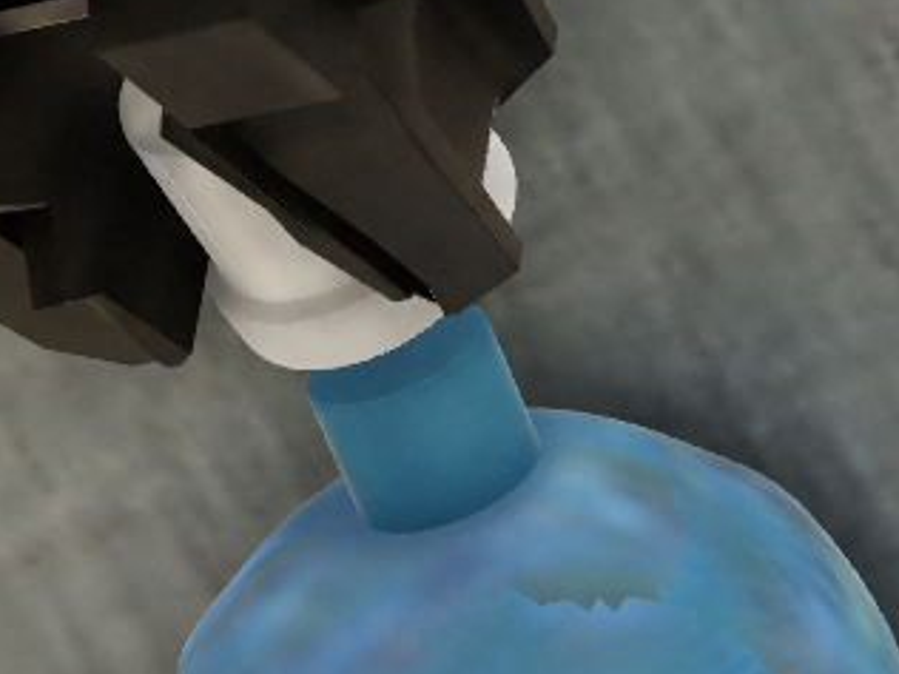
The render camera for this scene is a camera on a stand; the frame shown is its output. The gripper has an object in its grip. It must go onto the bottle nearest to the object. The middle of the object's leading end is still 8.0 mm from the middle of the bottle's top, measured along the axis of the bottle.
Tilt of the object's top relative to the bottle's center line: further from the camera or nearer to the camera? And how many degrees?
nearer, 14°

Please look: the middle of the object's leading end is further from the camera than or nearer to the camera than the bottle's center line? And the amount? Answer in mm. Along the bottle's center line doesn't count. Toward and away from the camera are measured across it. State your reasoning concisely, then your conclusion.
Lower end at (378, 247), bottle at (394, 350)
Gap along the axis ≈ 8.0 mm
Pushed straight on, it lands at (414, 332)
Its miss has a component of 8.6 px further from the camera
Scale that way ≈ 5.1 px/mm
Offset = 8.6 / 5.1 = 1.7 mm
Answer: further, 1.7 mm

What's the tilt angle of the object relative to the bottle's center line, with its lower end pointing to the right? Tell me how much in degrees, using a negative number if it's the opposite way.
12
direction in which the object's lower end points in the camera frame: [0.47, 0.64, 0.61]
